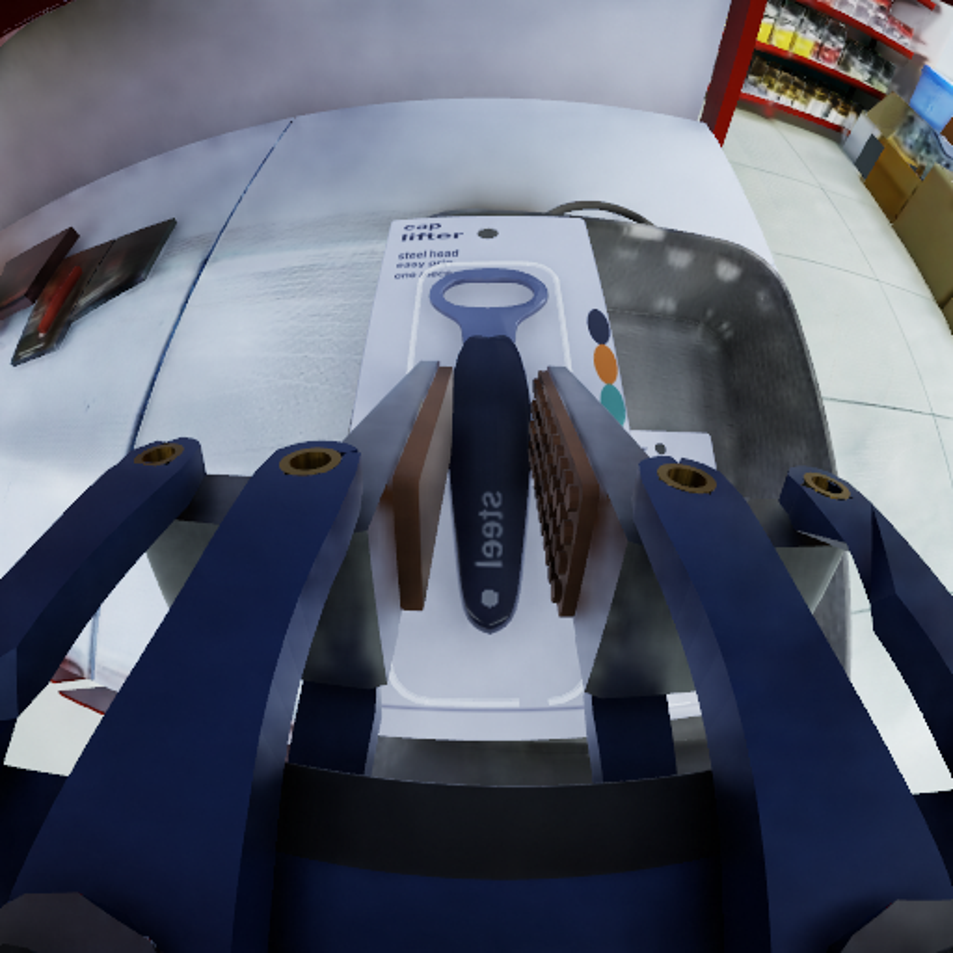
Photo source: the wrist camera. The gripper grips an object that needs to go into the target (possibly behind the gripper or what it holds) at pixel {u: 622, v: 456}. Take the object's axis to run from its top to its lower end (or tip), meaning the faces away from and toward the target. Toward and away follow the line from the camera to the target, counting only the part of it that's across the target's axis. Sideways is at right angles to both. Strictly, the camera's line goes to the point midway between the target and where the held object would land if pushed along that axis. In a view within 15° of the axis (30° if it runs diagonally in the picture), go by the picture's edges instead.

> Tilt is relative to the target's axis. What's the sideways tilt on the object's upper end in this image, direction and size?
Left, 2°
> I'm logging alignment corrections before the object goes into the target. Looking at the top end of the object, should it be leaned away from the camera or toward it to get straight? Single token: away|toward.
toward
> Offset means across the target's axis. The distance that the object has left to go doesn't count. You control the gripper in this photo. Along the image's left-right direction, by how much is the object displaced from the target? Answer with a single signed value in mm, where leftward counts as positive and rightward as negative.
+46.0 mm
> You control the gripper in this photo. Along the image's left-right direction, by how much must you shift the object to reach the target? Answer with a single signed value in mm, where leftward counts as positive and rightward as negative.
-46.0 mm
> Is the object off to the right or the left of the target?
It's off to the left.
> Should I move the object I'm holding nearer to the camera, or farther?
I should move it farther.
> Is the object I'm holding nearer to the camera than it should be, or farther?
It's nearer than it should be.
